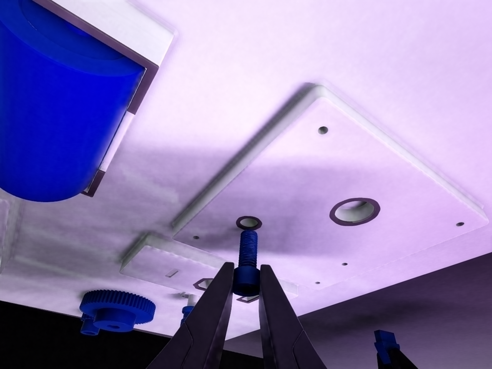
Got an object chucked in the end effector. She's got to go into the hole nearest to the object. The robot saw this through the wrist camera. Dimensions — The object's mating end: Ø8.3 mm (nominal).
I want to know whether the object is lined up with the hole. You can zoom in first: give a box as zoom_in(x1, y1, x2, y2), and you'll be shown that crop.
zoom_in(210, 190, 310, 290)
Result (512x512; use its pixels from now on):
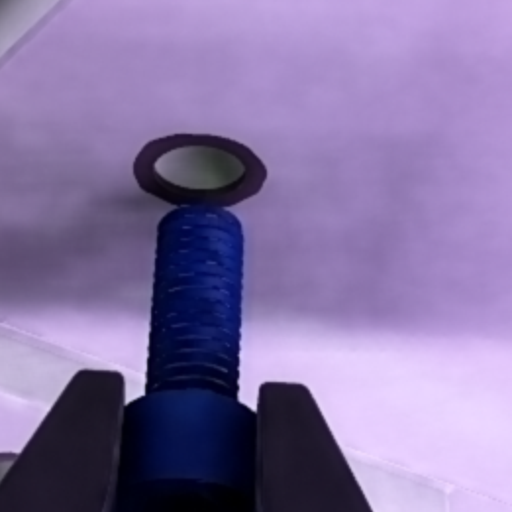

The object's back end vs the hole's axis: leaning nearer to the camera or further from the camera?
nearer

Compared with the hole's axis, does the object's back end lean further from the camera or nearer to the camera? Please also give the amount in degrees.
4° nearer

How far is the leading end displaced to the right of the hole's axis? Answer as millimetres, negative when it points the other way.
0.4

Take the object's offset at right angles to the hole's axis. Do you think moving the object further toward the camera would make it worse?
No

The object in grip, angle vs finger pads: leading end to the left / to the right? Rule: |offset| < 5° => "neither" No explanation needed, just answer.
neither
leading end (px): [201, 229]
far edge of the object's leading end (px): [199, 254]
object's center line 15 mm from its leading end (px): [192, 371]
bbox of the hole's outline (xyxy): [153, 146, 245, 197]
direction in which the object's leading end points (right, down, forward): [0.06, -0.71, 0.70]
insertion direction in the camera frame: [0.04, -0.76, 0.65]

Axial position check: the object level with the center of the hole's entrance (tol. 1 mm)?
no
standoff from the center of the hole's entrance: 4.3 mm
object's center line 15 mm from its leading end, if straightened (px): [195, 376]
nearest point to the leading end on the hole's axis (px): [197, 211]
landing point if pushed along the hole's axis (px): [202, 190]
